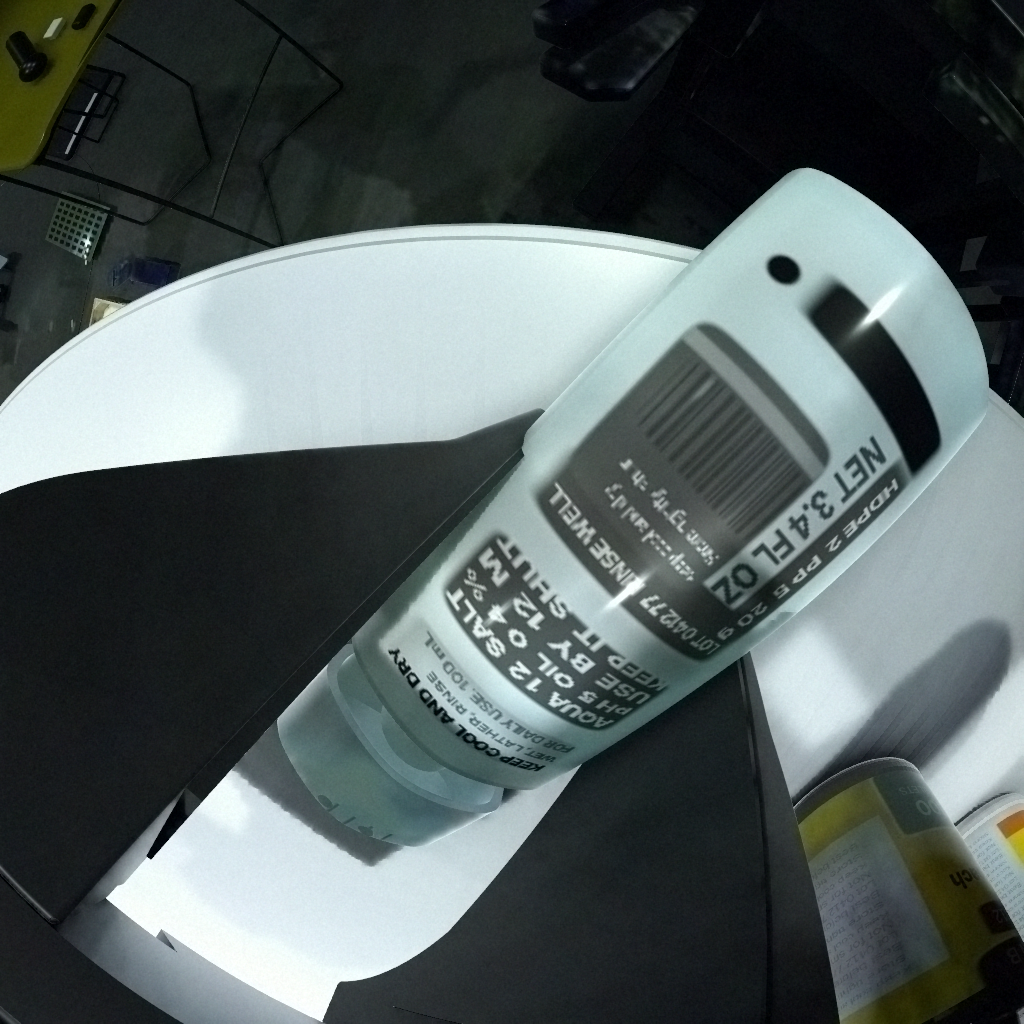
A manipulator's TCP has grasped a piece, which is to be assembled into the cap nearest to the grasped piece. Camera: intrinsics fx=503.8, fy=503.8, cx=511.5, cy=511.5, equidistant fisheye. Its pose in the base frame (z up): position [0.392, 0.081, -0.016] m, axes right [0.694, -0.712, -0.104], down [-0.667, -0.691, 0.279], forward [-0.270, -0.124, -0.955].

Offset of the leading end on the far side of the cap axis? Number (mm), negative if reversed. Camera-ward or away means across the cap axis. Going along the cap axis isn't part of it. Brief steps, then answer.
Leading end at [420, 729], cap at [420, 731]
Gap along the axis ≈ 2.2 mm
Pushed straight in, it lands at [413, 734]
Its miss has a component of 7.8 px towards the camera
Scale that way ≈ 3.19 px/mm
Offset = 7.8 / 3.19 = 2.4 mm
Answer: -2.4

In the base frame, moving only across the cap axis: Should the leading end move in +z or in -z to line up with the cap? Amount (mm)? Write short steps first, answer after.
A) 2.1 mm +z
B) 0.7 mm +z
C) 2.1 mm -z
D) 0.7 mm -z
Move down in the image ≈ 0.4 mm, along [0.00, -0.93, 0.36]
Move away from the camera ≈ 2.4 mm, along [0.00, -0.36, -0.93]
z: 0.4 × 0.36 + 2.4 × -0.93 = -2.1 mm
Answer: C

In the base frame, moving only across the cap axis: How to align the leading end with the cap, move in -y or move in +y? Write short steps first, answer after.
Move down in the image ≈ 0.4 mm, along [0.00, -0.93, 0.36]
Move away from the camera ≈ 2.4 mm, along [0.00, -0.36, -0.93]
y: 0.4 × -0.93 + 2.4 × -0.36 = -1.2 mm
Answer: -y

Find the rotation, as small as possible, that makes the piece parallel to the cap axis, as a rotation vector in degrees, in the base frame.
[0, 6, -2]

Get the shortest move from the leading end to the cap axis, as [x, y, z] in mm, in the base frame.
[0.0, -1.2, -2.2]

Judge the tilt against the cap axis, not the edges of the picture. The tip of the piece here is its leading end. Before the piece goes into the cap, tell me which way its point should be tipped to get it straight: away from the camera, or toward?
Toward

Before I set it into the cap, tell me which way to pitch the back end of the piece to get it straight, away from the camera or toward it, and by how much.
Away from the camera by 6°

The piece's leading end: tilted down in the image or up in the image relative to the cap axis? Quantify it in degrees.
0°

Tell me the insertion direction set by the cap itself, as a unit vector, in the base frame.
[-1.00, 0.00, 0.00]

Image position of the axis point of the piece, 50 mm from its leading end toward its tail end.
[616, 572]

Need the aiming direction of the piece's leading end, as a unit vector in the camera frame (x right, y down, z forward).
[-0.65, 0.66, 0.37]
